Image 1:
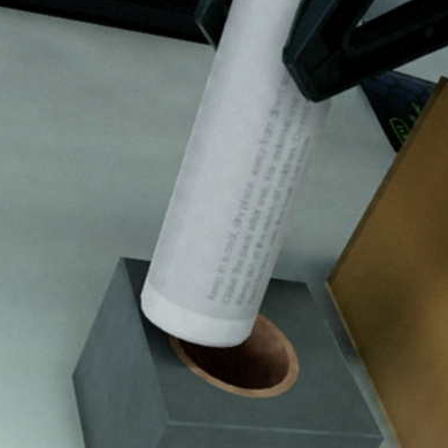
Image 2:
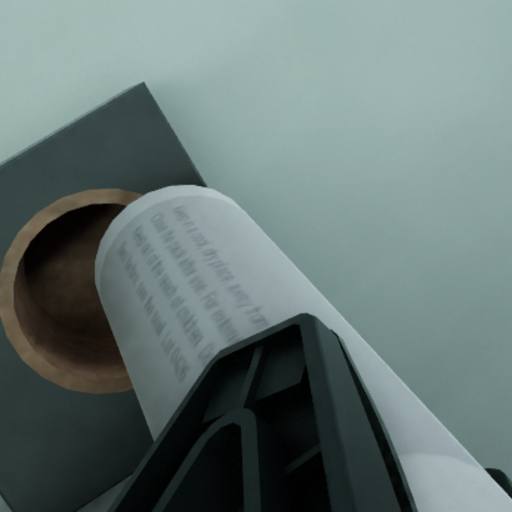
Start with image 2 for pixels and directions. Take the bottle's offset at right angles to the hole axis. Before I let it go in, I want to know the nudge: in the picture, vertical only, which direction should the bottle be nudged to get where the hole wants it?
Down
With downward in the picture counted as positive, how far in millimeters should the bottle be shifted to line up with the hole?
+5.9 mm
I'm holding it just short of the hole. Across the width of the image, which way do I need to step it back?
To the left.
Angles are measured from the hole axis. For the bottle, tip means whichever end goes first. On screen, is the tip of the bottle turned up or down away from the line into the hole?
up
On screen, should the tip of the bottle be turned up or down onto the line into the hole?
down
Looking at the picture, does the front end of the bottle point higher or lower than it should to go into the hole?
higher
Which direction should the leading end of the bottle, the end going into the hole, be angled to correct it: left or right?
right
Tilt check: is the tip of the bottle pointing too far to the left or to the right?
left
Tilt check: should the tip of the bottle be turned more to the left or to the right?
right
